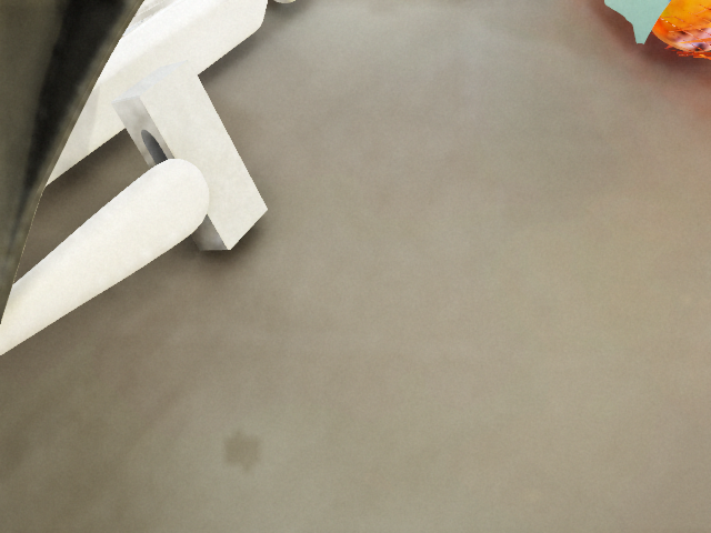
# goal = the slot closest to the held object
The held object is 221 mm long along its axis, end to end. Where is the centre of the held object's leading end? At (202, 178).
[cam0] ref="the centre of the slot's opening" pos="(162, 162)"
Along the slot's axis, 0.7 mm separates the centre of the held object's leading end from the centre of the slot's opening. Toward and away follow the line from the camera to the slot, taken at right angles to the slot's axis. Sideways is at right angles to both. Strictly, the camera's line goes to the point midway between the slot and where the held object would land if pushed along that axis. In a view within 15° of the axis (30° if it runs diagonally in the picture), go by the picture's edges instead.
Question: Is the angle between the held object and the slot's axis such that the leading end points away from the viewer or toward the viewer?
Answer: Away
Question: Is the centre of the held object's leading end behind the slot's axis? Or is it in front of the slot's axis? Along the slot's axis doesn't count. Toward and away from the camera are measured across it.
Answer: In front
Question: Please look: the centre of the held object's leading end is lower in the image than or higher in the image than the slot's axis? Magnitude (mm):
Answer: Lower, 11 mm
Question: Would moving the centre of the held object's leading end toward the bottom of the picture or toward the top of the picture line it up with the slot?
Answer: Up
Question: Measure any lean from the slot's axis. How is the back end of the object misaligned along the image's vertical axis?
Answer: Tilted up
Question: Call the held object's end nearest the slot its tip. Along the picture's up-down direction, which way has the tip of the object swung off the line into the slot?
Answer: Downward
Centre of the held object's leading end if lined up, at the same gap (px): (160, 163)
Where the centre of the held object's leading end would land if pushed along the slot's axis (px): (204, 177)
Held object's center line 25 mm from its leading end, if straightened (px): (145, 231)
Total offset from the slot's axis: 15 mm
